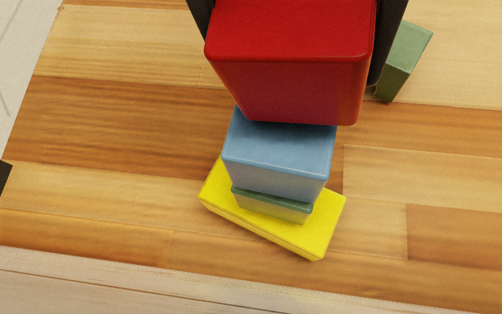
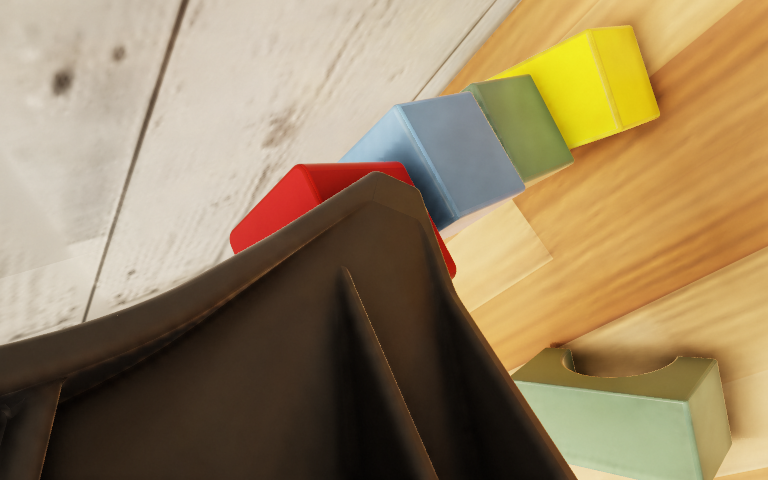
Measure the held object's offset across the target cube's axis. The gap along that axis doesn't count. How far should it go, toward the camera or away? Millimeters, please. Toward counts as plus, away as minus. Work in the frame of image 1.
+11.3 mm
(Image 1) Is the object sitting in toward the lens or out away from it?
out
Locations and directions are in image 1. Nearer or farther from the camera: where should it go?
nearer
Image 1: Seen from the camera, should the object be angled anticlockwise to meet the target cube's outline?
No
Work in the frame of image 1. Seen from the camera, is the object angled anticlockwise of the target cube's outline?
Yes
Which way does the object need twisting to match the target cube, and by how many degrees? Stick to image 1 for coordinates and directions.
Clockwise, 3°
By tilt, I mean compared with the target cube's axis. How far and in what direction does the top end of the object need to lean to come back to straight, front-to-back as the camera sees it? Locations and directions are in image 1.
6° away from the camera
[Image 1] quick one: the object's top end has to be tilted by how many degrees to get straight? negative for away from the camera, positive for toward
-6°
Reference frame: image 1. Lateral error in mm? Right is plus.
4.0 mm
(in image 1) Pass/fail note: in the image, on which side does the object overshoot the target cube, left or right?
Right
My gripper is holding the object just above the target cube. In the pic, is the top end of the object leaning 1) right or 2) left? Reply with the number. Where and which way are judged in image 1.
2
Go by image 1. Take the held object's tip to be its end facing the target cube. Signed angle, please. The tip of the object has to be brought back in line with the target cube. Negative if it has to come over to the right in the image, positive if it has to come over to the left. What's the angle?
9°
